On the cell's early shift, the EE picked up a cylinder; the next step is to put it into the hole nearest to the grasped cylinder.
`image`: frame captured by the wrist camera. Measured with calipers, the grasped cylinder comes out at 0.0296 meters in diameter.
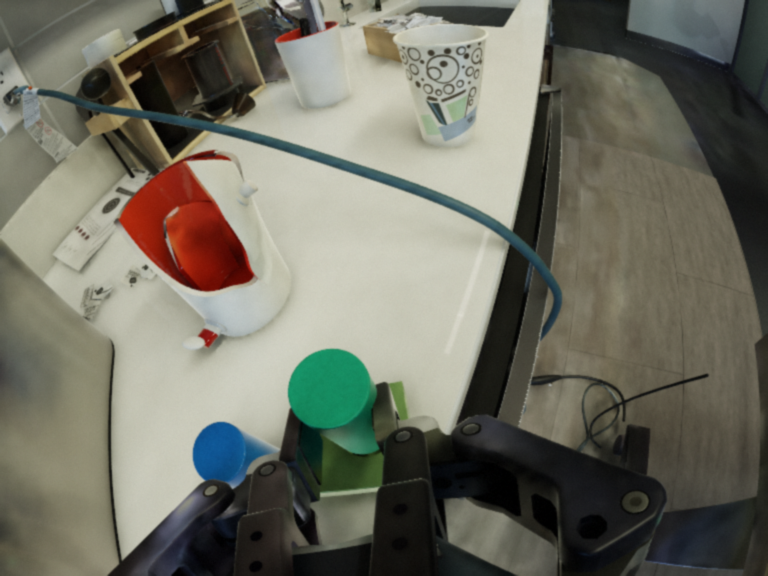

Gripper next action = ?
It's lined up and straight, so push it straight in.
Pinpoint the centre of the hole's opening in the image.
(365, 427)
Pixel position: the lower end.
(363, 425)
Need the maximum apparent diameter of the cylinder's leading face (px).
59
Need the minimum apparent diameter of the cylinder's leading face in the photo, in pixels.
56
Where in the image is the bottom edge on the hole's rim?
(365, 456)
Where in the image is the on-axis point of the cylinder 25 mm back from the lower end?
(351, 413)
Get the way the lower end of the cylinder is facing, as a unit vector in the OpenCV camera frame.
[0.15, 0.56, 0.82]
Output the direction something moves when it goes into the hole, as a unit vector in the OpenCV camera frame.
[0.16, 0.58, 0.79]
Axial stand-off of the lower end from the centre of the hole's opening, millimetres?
6.0 mm
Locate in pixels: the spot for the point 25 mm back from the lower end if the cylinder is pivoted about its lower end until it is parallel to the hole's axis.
(350, 411)
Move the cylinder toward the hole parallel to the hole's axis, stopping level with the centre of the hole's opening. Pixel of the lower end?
(365, 428)
